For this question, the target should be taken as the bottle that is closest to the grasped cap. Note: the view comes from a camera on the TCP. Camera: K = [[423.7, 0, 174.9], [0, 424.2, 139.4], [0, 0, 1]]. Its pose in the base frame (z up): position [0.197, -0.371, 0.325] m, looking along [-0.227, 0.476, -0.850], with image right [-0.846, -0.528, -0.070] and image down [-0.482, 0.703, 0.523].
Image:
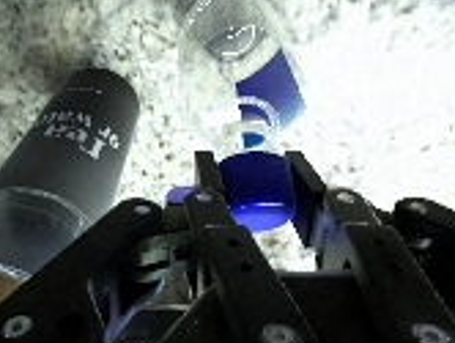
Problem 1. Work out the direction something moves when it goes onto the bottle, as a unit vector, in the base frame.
[0.00, 0.00, -1.00]
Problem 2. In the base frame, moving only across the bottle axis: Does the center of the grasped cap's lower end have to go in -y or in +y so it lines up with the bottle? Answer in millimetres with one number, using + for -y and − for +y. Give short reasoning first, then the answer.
Move right ≈ 0.1 mm, along [-0.73, -0.69, 0.00]
Move away from the camera ≈ 1.7 mm, along [-0.69, 0.73, 0.00]
y: 0.1 × -0.69 + 1.7 × 0.73 = 1.2 mm
Answer: -1.2
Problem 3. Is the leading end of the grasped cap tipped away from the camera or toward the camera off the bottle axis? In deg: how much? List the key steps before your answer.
If it were straight, the grasped cap would be seen about 36° from end-on
It's seen about 60° from end-on
Its back end leans 60 - 36 = 24° away from the camera, so its leading end points toward the camera
Answer: Toward, 24°
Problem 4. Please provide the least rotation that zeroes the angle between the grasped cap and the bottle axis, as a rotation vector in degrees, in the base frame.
[18, 16, 0]
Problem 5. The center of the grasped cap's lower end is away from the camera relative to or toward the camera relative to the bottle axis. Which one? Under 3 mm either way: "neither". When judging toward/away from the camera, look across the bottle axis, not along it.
neither
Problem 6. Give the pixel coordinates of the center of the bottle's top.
(247, 154)
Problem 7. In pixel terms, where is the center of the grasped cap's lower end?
(249, 171)
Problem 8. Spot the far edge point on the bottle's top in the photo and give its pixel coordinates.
(251, 179)
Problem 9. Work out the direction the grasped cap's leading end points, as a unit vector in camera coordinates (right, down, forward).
[-0.01, -0.82, 0.57]
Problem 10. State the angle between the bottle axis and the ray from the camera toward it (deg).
34°
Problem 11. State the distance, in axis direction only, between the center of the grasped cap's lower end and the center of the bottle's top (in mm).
14.5 mm
